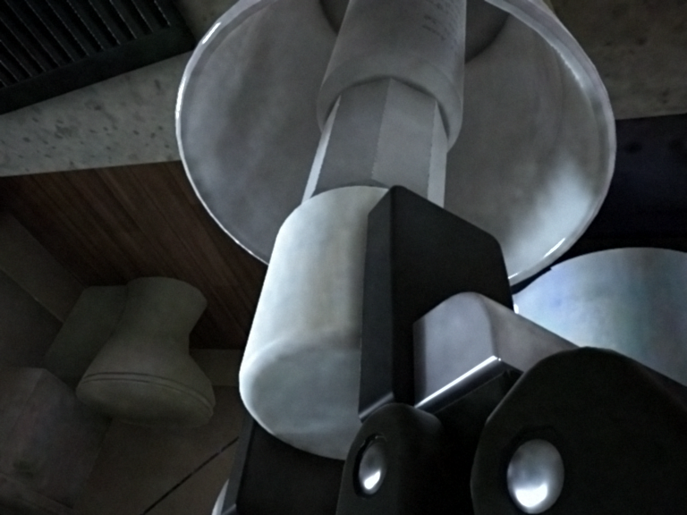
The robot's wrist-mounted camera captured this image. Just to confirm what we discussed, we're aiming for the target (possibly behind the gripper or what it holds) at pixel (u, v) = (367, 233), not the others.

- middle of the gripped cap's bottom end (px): [364, 255]
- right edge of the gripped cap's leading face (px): [452, 267]
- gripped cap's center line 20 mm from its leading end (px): [356, 335]
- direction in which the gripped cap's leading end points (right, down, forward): [0.10, -0.67, 0.74]
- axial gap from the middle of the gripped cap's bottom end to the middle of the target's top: 5.1 mm
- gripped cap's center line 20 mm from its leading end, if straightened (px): [349, 345]
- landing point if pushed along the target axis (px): [368, 235]

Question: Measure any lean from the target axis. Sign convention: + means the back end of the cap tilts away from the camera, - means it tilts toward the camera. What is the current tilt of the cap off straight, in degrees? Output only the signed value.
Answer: -9

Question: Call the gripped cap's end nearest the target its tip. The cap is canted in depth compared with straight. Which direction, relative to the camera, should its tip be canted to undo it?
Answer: Toward the camera

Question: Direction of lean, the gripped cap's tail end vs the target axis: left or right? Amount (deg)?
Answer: 3° right

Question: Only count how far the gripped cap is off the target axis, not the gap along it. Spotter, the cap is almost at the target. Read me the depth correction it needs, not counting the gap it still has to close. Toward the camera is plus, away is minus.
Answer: +0.8 mm

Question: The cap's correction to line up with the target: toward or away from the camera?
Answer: Toward
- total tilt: 10°
